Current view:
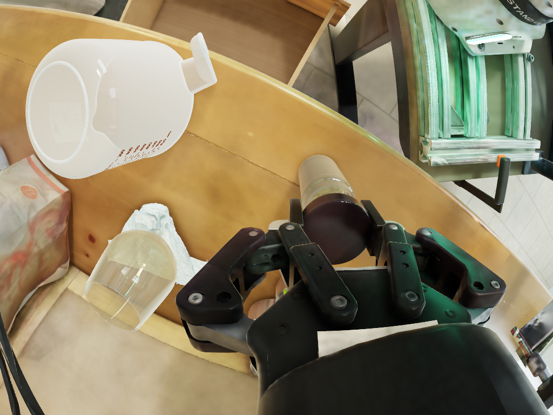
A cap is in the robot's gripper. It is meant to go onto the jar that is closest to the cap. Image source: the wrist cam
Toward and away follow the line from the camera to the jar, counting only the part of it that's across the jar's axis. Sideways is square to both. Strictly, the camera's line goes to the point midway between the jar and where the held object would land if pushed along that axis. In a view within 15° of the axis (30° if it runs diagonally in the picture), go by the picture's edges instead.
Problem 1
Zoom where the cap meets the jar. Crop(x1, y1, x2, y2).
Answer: crop(270, 150, 410, 290)
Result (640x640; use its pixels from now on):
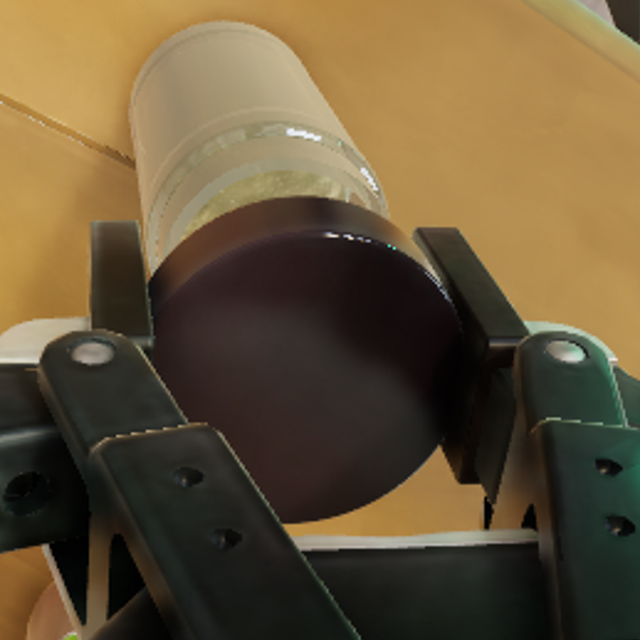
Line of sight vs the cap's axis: 31°
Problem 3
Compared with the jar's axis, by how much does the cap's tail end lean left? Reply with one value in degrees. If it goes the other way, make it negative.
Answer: 0
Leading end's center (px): (290, 345)
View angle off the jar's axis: 27°
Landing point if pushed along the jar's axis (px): (262, 261)
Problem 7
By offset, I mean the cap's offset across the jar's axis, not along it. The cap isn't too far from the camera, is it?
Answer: No, it isn't.
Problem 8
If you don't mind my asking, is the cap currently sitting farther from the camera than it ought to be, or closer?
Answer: closer
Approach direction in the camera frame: [0.04, -0.42, 0.91]
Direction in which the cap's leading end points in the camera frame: [0.04, -0.42, 0.91]
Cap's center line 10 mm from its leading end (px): (302, 382)
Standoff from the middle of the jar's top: 27.1 mm
